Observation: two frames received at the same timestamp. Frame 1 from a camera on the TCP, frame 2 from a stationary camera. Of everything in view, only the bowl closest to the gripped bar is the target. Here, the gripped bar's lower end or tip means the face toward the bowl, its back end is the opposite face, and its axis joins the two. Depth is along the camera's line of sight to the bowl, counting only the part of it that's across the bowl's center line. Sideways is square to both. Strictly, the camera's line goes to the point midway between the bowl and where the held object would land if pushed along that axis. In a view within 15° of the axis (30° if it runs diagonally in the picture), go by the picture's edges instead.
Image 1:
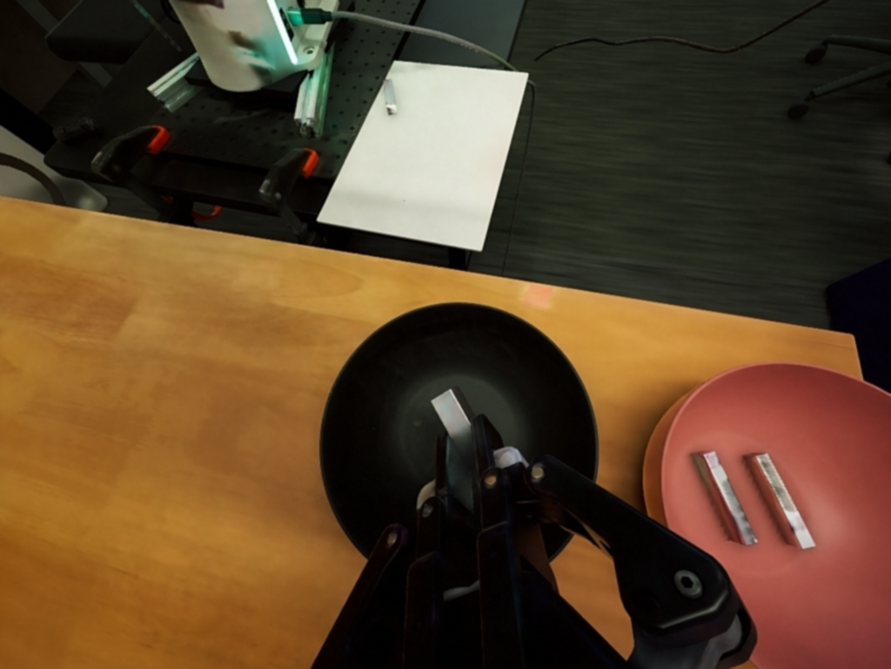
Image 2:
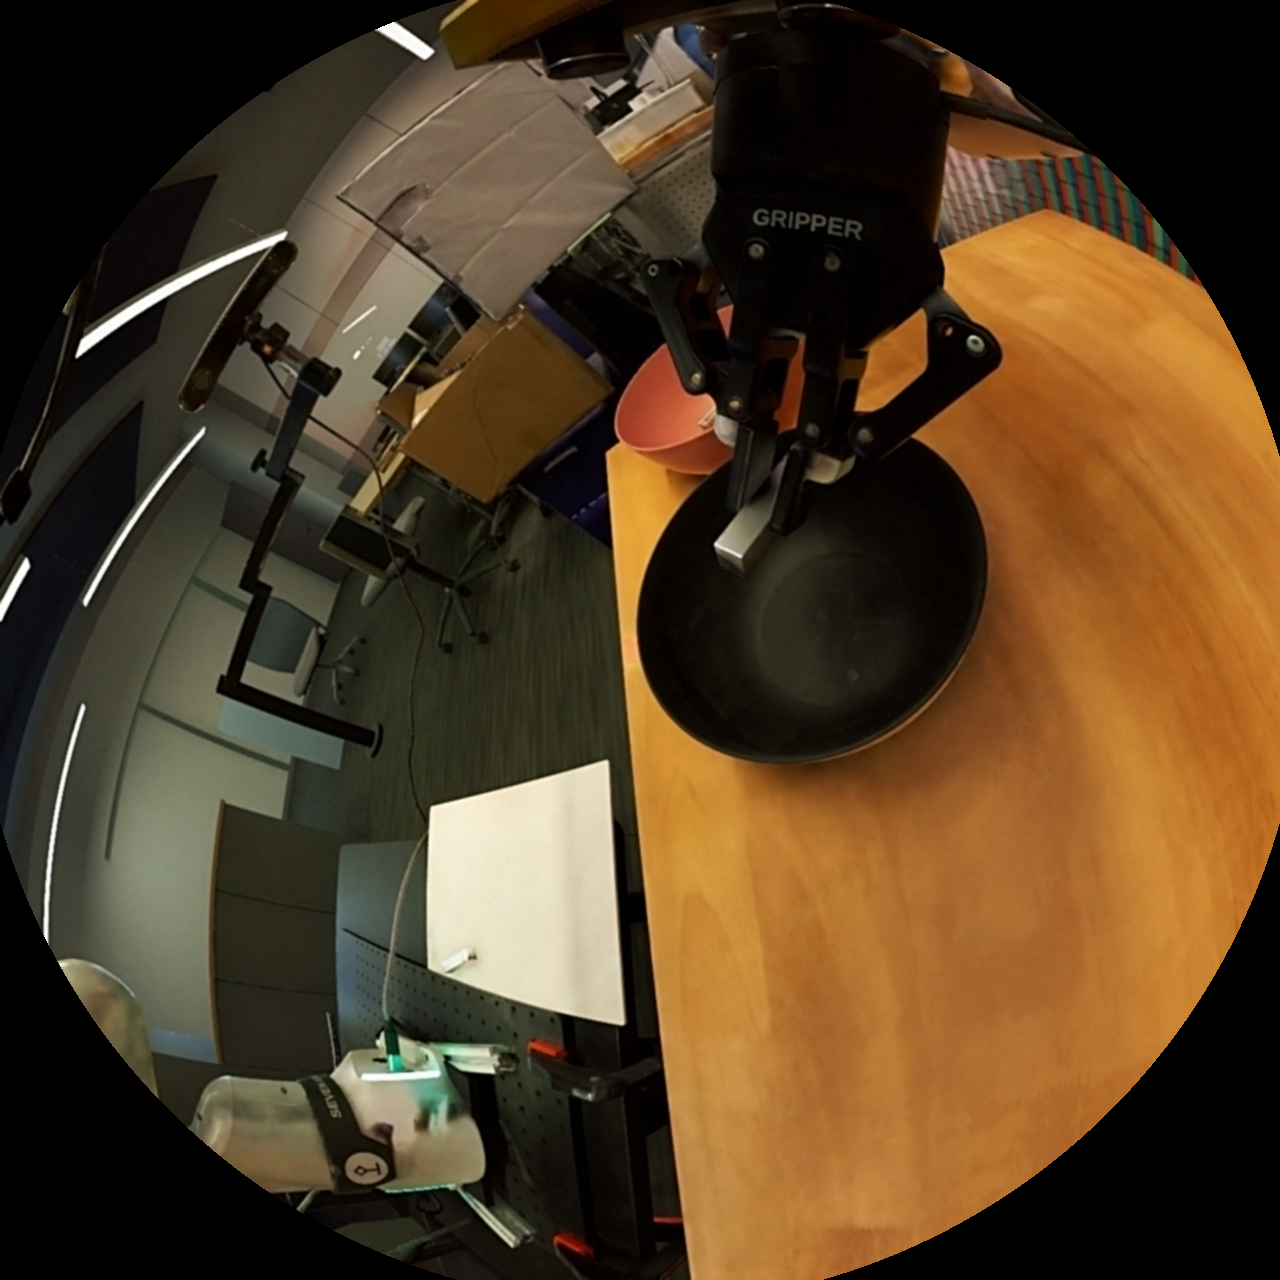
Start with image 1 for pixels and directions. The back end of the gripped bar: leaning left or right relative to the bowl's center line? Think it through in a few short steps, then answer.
Lower end at (473, 434)
10 mm back along its center line: (470, 440)
If it were straight, that would be at (474, 434)
The difference has a component of 3.4 px left
At about 1.87 px/mm, that's 3.4 / 1.87 = 1.8 mm
Its back end leans asin(1.8 / 10) = 10° that way, so its lower end points right
Answer: Left

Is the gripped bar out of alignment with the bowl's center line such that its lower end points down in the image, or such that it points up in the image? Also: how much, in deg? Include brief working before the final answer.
Lower end at (473, 434)
10 mm back along its center line: (470, 440)
If it were straight, that would be at (474, 434)
The difference has a component of 6.3 px down in the image
At about 1.97 px/mm, that's 6.3 / 1.97 = 3.2 mm
Its back end leans asin(3.2 / 10) = 19° that way, so its lower end points up in the image
Answer: 19 degrees up

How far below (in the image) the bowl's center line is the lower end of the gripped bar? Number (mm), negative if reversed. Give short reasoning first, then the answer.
Lower end at (473, 434), bowl at (454, 427)
Gap along the axis ≈ 13.9 mm
Pushed straight in, it lands at (473, 435)
Its miss has a component of 8.3 px down in the image
Scale that way ≈ 1.71 px/mm
Offset = 8.3 / 1.71 = 4.9 mm
Answer: 4.9
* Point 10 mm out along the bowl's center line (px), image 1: (454, 426)
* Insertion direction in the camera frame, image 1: [0.07, 0.34, 0.94]
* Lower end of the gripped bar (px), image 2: (770, 523)
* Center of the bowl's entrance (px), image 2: (787, 562)
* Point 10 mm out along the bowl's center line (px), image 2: (778, 551)
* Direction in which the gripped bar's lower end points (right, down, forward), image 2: [0.31, 0.40, 0.87]
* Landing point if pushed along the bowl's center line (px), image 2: (784, 540)
